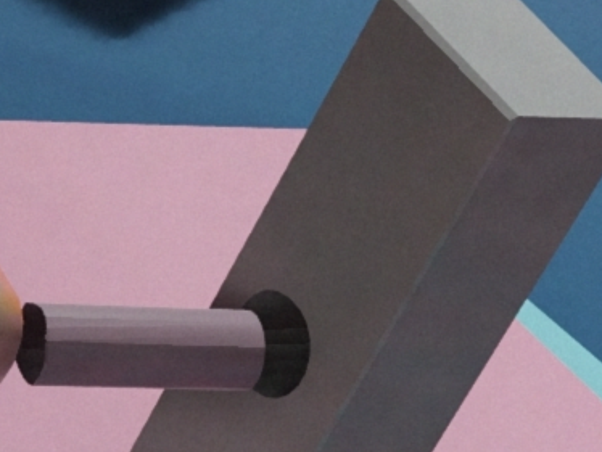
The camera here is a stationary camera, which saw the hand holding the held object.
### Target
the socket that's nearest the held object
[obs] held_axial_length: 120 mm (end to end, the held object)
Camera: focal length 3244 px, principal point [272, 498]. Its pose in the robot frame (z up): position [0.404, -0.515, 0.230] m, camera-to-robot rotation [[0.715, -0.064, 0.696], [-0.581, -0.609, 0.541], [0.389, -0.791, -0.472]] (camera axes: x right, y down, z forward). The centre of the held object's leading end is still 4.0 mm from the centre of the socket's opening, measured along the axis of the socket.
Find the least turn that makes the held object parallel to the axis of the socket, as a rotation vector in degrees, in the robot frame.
[0, 7, 13]
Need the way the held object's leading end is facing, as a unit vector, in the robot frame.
[0.97, -0.22, 0.11]
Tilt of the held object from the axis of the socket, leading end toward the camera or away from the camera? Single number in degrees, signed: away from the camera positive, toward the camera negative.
-14
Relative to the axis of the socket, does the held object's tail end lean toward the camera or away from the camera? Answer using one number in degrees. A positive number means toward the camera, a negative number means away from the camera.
-14
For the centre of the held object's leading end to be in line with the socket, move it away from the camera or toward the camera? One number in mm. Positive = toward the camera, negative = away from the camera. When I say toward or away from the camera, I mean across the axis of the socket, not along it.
-0.3
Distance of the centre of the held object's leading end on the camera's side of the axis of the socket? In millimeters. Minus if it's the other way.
0.3
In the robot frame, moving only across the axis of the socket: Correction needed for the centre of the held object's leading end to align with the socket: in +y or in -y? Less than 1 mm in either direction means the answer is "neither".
neither
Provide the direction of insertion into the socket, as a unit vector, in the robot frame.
[1.00, 0.00, 0.00]
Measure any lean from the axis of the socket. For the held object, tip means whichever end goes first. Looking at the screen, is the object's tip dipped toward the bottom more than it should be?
Yes
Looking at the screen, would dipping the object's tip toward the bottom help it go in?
No
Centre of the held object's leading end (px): [247, 350]
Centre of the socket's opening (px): [271, 344]
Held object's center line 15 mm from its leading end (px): [125, 349]
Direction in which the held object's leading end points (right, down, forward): [0.86, -0.02, 0.50]
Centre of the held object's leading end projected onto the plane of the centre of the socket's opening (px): [273, 349]
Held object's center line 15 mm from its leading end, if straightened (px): [145, 354]
